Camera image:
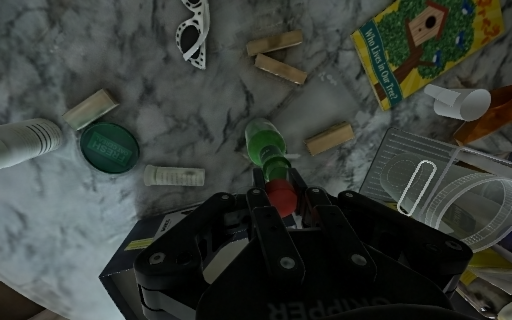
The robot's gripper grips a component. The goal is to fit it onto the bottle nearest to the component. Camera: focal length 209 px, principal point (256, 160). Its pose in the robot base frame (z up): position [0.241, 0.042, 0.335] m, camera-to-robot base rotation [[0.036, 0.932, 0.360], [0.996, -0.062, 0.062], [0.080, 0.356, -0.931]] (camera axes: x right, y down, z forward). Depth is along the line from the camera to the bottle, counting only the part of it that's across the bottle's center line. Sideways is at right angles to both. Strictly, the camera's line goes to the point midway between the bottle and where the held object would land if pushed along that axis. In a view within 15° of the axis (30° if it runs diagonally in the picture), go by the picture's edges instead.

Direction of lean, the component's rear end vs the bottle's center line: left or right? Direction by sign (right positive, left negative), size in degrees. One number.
0

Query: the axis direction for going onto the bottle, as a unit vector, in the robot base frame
[0.00, 0.00, -1.00]

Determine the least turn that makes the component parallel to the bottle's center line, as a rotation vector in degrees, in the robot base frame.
[0, 0, 0]

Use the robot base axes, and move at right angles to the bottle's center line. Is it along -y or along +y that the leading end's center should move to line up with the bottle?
+y

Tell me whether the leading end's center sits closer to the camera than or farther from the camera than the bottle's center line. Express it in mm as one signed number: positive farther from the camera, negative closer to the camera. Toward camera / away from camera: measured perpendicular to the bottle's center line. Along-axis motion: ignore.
-5

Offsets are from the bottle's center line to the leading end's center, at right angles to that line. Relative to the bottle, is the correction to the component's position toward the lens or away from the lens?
Away from the lens

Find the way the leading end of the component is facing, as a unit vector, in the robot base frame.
[-0.01, -0.01, -1.00]

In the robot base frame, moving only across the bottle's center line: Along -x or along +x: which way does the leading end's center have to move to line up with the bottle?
+x

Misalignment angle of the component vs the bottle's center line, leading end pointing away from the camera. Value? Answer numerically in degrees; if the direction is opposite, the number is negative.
-1
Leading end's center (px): (277, 192)
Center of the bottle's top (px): (280, 177)
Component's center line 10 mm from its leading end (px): (280, 200)
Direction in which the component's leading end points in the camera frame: [-0.09, -0.36, 0.93]
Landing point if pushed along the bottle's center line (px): (271, 175)
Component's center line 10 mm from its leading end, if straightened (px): (279, 199)
